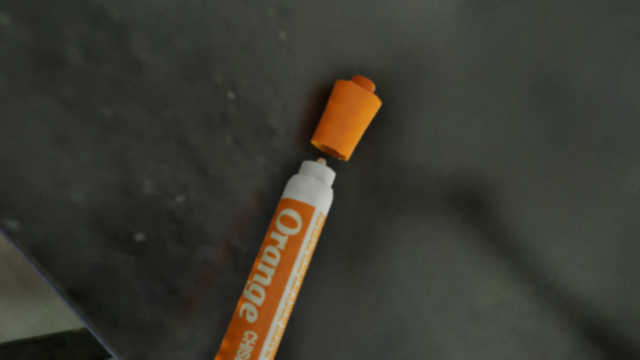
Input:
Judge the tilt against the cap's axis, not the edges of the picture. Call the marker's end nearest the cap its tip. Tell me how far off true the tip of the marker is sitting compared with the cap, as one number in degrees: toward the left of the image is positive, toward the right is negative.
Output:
5°
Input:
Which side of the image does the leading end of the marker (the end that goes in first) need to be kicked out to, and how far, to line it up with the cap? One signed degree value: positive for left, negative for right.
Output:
-5°
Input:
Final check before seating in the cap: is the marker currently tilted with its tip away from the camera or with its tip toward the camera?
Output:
It is tilted with its tip 12° away from the camera.
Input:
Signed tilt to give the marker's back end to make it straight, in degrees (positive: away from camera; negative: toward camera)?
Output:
+12°
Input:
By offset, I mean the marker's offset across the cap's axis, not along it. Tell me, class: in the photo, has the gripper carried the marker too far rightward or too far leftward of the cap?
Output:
It has carried it too far leftward.
